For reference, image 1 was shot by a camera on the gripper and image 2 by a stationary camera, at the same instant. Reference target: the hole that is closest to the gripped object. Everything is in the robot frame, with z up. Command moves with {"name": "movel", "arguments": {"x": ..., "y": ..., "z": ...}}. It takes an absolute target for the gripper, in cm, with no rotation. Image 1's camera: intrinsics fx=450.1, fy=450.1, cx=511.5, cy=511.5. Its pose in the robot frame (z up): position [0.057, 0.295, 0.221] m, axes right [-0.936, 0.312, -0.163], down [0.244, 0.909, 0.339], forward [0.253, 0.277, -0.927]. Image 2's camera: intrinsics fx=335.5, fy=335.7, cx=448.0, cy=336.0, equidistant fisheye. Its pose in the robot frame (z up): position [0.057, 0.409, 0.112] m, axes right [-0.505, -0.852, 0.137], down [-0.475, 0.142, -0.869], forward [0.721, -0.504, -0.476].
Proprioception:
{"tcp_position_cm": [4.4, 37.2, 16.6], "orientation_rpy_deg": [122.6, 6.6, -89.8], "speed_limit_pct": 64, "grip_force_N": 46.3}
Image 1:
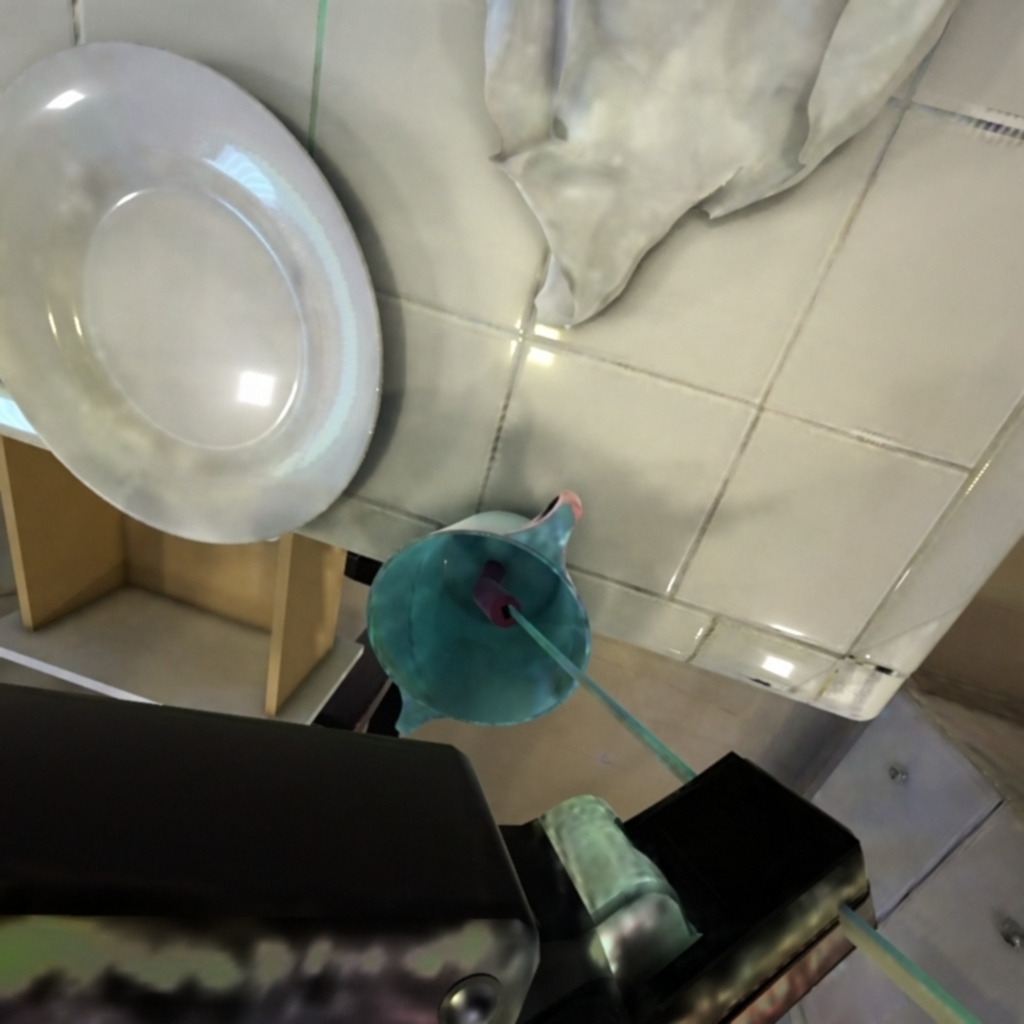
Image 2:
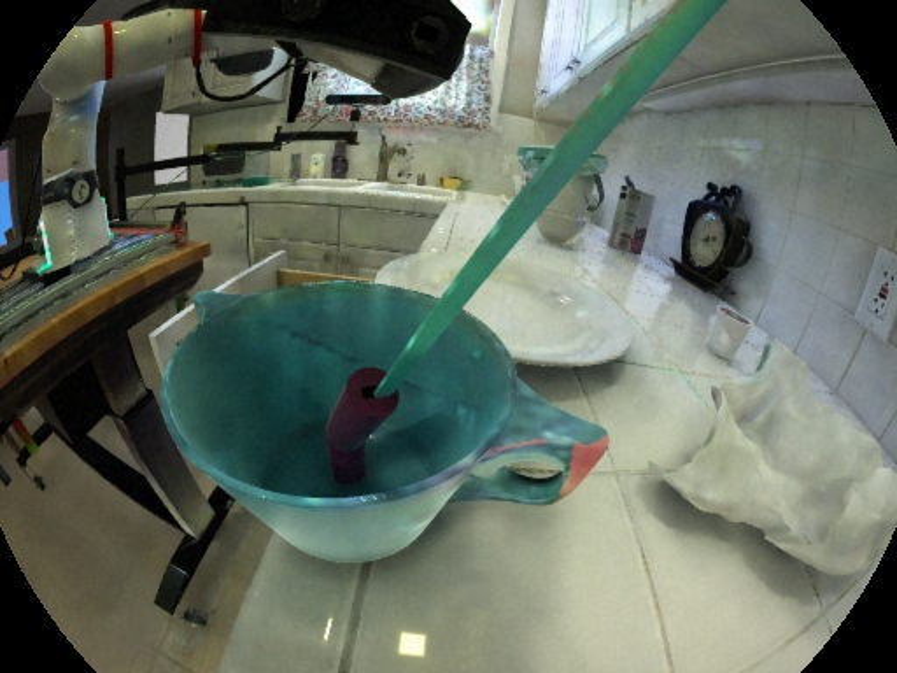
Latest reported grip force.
46.3 N

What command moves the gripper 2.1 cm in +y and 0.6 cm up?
{"name": "movel", "arguments": {"x": 4.4, "y": 39.3, "z": 17.2}}

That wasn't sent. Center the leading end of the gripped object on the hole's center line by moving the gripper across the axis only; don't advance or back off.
{"name": "movel", "arguments": {"x": 4.6, "y": 37.3, "z": 16.7}}
